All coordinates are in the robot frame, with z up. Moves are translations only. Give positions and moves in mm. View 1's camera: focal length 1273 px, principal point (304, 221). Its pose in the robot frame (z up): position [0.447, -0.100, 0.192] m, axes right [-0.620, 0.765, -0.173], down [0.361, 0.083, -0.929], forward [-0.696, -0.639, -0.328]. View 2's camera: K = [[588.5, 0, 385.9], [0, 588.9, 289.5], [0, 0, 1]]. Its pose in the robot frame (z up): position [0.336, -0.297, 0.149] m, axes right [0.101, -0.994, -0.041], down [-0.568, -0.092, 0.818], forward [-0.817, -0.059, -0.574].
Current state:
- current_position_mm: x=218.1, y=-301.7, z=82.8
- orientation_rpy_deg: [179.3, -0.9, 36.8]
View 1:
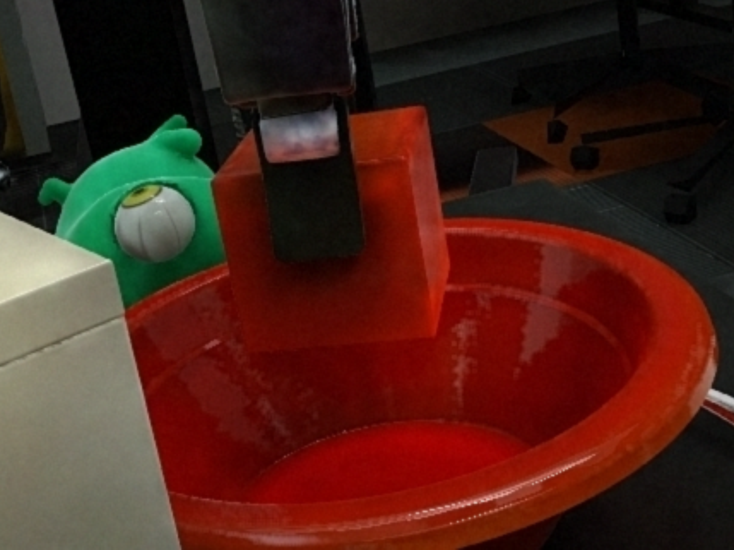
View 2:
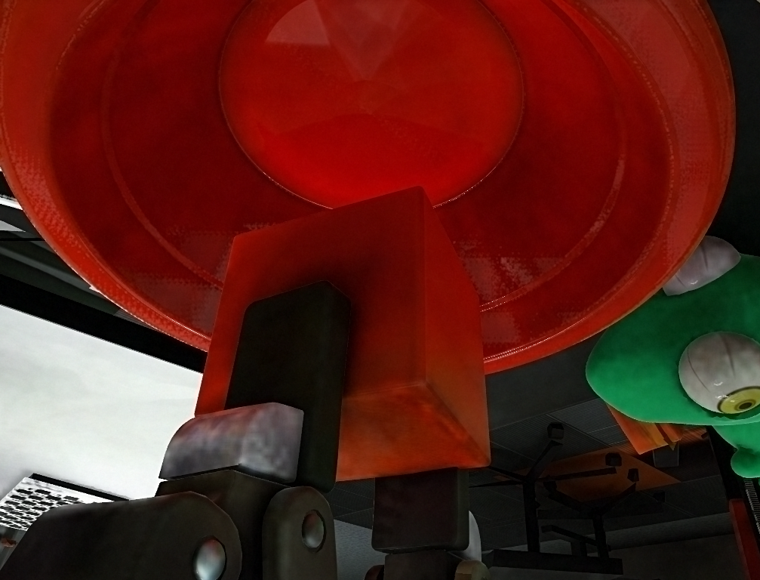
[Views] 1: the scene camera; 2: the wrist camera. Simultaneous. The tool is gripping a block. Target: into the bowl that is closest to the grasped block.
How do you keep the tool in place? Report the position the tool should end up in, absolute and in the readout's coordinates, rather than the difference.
x=218.1, y=-301.7, z=82.8
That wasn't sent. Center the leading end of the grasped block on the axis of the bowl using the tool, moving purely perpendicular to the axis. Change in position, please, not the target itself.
x=1.7, y=1.3, z=0.0
